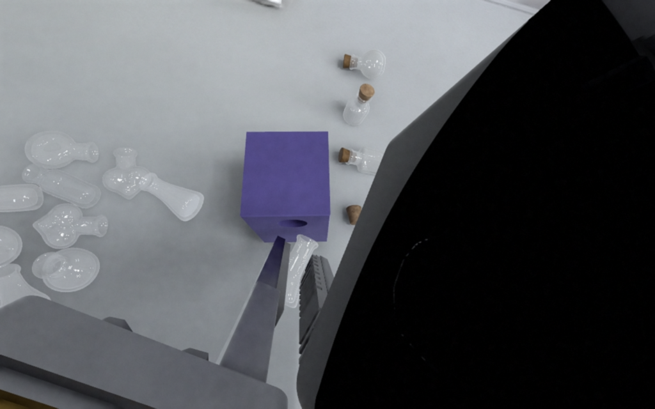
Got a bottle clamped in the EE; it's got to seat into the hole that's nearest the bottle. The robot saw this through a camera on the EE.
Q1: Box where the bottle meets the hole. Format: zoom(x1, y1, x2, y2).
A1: zoom(260, 190, 360, 290)
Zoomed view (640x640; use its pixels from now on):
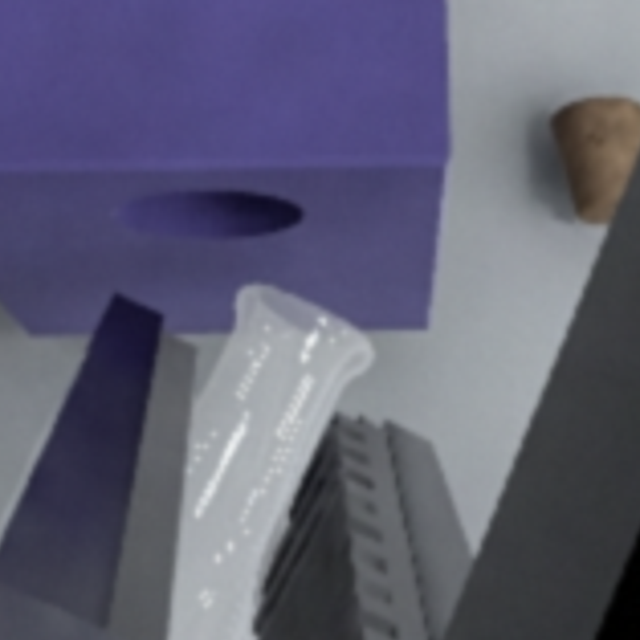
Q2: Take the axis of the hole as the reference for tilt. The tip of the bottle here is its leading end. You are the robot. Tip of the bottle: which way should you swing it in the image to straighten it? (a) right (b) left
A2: b
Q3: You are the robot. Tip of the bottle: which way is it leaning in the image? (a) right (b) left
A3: a
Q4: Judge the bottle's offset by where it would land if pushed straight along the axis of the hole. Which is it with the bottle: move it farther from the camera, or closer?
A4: Move it closer to the camera, 9.9 mm.
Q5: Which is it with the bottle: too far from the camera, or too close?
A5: Too far from the camera, 9.9 mm.
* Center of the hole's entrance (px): (209, 215)
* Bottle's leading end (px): (310, 317)
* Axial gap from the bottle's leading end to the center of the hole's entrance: 0.0046 m
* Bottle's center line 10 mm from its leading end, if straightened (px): (310, 464)
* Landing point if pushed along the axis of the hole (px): (310, 252)
